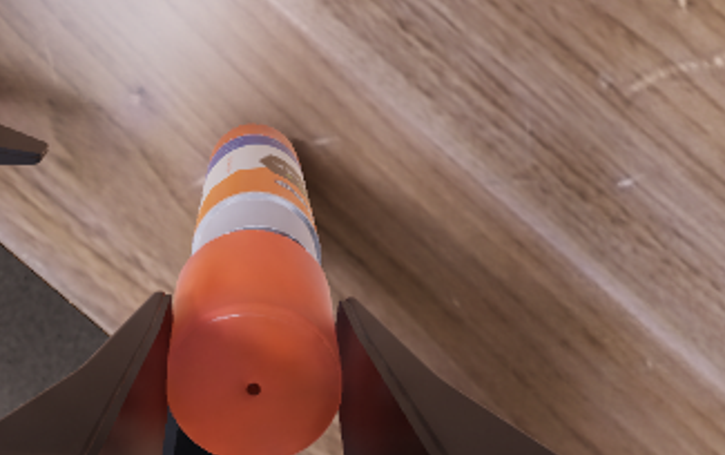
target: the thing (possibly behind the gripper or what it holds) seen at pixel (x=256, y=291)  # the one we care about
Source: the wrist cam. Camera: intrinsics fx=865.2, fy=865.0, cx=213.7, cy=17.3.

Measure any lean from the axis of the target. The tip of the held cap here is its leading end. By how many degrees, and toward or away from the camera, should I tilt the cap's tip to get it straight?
8 degrees, away from the camera.

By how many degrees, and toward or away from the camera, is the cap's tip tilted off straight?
8 degrees, toward the camera.

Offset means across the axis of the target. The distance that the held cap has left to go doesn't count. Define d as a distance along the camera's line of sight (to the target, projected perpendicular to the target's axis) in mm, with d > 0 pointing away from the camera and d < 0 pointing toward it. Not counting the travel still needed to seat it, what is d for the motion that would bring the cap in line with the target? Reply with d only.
1.8

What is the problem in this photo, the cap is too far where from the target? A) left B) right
A

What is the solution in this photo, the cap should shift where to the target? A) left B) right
B
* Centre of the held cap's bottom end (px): [252, 301]
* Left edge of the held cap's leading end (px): [174, 301]
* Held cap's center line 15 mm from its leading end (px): [252, 351]
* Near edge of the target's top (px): [255, 225]
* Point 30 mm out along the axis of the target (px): [258, 367]
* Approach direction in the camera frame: [0.04, -0.07, 1.00]
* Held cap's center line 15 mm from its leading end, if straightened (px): [252, 339]
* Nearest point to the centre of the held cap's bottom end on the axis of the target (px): [257, 311]
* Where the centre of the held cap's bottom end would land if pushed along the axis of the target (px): [252, 281]
